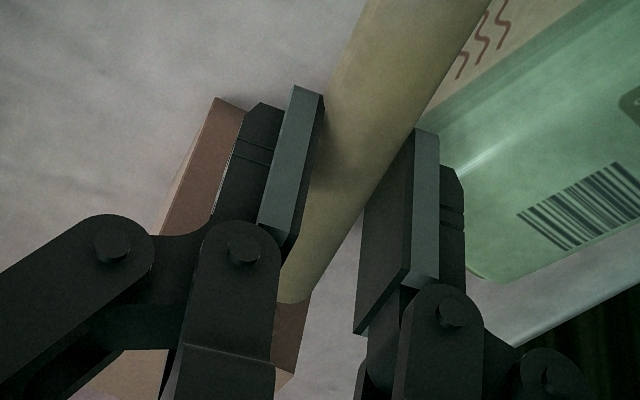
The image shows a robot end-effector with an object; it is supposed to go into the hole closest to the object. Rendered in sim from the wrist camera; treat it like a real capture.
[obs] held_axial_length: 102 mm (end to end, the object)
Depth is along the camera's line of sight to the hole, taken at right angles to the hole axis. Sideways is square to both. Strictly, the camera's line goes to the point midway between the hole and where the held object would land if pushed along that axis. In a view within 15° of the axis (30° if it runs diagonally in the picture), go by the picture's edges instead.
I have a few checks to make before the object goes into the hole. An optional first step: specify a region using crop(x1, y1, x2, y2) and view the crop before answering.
crop(90, 70, 420, 400)
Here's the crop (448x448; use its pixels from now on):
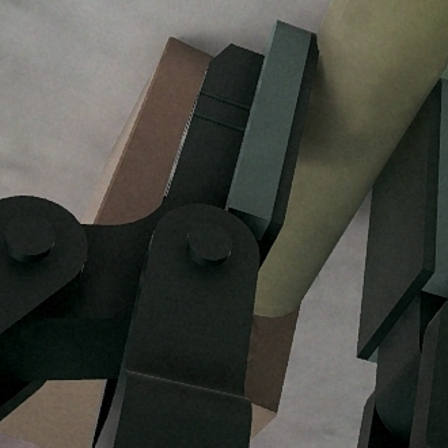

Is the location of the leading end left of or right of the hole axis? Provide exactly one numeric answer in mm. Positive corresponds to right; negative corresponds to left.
0.5

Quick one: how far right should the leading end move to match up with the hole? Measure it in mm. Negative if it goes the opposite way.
-0.5

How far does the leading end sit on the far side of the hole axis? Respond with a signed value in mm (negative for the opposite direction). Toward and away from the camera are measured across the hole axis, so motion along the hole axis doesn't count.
0.0

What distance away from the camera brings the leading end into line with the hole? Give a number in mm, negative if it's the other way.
0.0

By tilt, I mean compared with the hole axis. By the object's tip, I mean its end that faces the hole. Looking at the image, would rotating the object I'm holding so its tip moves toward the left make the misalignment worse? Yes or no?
No

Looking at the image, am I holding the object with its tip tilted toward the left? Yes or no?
No
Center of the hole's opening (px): (215, 327)
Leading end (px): (253, 284)
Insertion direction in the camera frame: [-0.43, 0.55, 0.71]
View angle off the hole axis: 35 deg
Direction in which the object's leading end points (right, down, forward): [-0.32, 0.60, 0.73]
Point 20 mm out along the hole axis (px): (255, 278)
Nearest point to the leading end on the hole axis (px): (251, 282)
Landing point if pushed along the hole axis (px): (217, 329)
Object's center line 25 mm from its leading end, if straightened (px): (312, 213)
